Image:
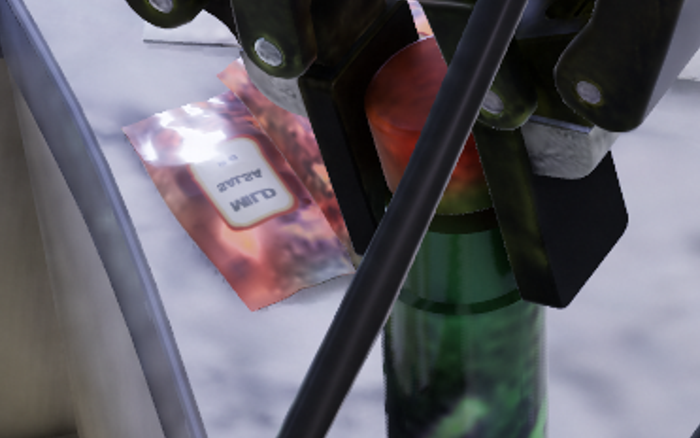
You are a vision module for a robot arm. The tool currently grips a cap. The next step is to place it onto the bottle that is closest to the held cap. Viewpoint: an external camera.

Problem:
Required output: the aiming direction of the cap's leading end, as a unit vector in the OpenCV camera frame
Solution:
[0.21, 0.73, 0.65]
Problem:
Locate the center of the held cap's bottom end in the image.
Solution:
[470, 159]
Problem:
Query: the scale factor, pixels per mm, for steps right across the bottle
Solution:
6.7
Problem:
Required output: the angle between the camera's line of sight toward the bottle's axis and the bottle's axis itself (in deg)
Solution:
54.8°
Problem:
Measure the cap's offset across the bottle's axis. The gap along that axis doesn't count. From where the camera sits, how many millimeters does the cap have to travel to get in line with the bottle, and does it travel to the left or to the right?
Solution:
1.7 mm, to the left
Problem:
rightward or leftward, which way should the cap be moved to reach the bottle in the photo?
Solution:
leftward
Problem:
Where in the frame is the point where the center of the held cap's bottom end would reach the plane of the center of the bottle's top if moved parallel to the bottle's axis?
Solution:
[470, 181]
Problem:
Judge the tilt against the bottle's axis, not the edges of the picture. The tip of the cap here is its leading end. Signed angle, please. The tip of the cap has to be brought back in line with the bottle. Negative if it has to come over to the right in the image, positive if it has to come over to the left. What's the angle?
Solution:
11.4°
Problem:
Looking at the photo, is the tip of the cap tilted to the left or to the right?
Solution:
To the right.
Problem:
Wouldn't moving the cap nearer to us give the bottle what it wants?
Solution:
Yes
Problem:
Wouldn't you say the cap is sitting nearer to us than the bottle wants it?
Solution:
No
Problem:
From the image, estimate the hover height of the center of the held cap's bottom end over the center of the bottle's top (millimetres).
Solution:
4.0 mm
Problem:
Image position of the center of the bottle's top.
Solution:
[459, 189]
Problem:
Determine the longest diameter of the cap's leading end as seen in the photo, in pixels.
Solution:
173 px
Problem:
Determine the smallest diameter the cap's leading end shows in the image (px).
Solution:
105 px
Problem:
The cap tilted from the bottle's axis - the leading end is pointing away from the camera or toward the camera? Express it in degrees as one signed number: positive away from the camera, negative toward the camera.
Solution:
3.7
